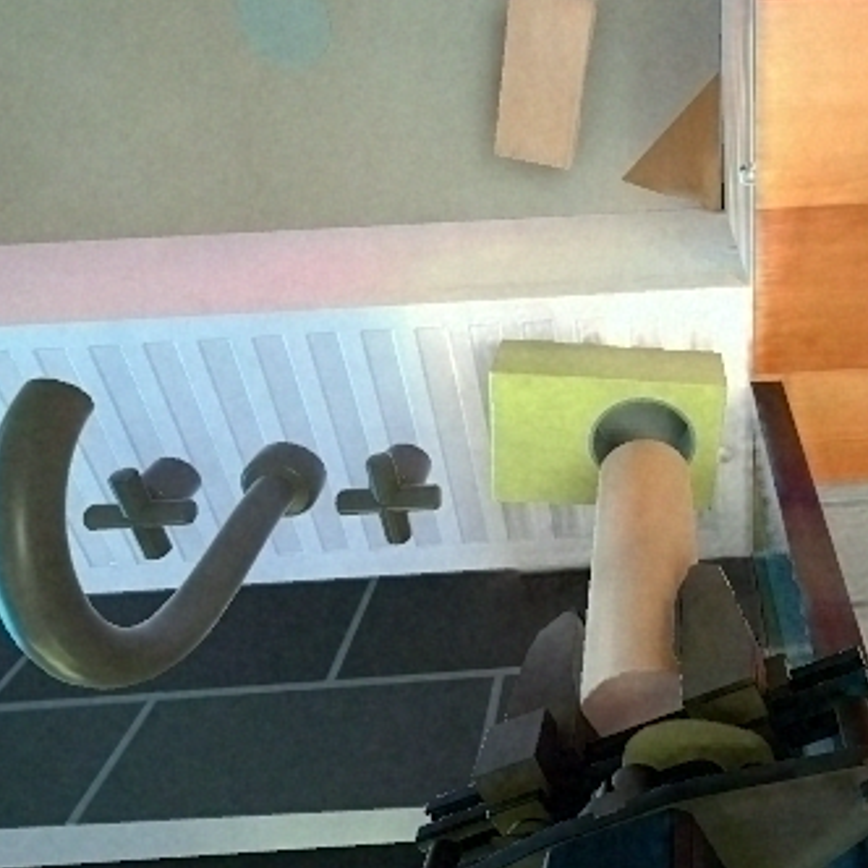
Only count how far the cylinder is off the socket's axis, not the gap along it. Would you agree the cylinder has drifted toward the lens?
No

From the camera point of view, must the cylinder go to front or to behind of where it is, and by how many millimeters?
To front, 7 mm

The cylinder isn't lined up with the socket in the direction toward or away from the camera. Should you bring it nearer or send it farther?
Nearer
